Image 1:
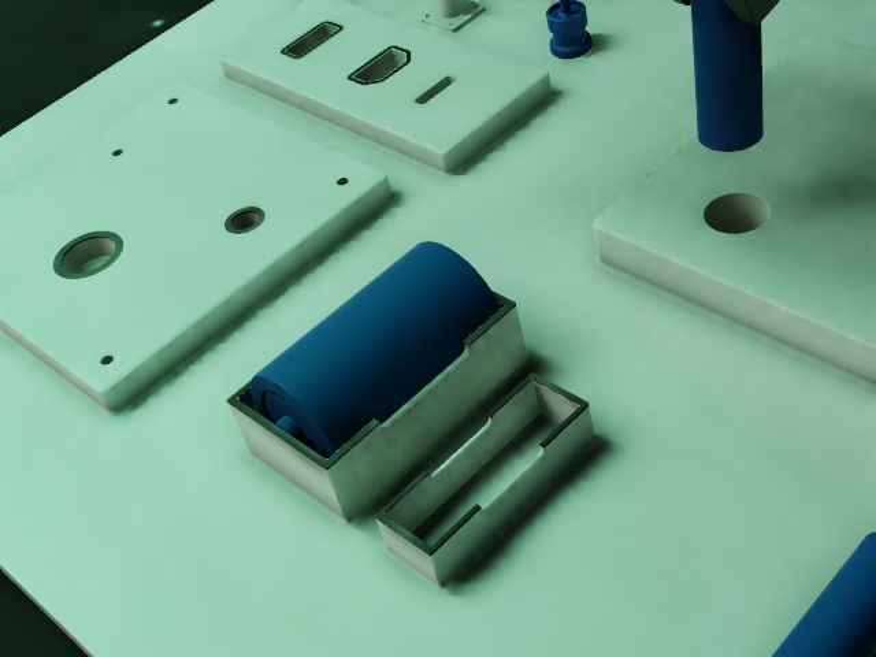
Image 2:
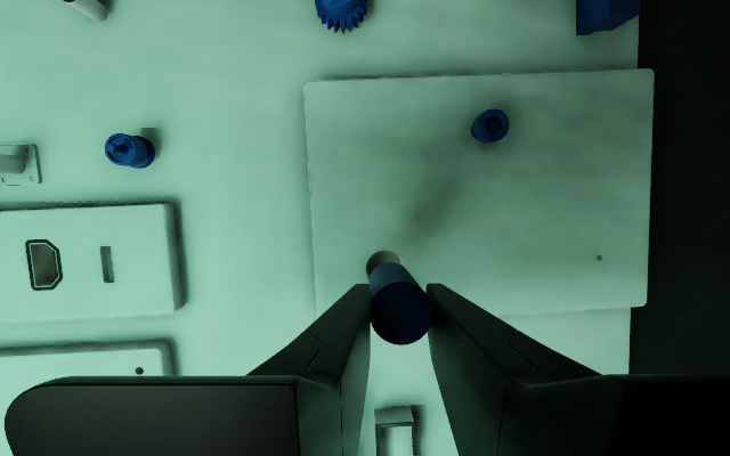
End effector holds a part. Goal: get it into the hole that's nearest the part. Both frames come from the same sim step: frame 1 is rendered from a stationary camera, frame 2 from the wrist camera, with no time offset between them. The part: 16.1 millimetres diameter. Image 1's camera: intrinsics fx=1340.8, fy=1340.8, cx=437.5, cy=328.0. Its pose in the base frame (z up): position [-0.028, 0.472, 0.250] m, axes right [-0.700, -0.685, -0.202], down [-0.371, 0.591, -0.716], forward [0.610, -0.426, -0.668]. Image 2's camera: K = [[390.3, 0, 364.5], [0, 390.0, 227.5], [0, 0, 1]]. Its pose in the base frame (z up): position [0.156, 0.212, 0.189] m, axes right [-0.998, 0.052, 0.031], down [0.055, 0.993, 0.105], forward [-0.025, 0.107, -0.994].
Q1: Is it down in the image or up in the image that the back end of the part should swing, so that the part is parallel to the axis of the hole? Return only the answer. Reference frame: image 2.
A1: Down

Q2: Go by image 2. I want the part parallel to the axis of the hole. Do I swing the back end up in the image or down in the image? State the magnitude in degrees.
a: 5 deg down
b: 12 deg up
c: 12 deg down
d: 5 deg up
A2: a

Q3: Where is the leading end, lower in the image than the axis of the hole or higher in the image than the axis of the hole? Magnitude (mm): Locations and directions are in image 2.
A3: 0 mm

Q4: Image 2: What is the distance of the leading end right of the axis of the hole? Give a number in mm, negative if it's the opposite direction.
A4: 0

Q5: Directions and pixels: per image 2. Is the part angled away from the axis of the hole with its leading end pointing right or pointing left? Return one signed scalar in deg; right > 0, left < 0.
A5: 2
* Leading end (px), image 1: [730, 136]
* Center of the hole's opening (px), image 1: [736, 212]
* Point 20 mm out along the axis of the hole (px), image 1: [732, 151]
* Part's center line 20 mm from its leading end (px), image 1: [727, 64]
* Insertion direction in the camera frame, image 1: [0.20, 0.72, 0.67]
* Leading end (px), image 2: [390, 283]
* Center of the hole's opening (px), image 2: [385, 269]
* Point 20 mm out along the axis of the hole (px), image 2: [389, 279]
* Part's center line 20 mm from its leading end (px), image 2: [393, 292]
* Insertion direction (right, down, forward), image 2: [-0.03, -0.11, 0.99]
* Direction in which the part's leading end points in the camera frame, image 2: [0.01, -0.02, 1.00]
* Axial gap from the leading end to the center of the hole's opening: 25 mm
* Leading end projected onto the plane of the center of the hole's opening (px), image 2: [384, 269]
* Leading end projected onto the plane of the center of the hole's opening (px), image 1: [735, 212]

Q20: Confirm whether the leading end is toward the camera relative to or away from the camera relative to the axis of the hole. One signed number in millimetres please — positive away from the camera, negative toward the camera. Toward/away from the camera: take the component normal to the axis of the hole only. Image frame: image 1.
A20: 0
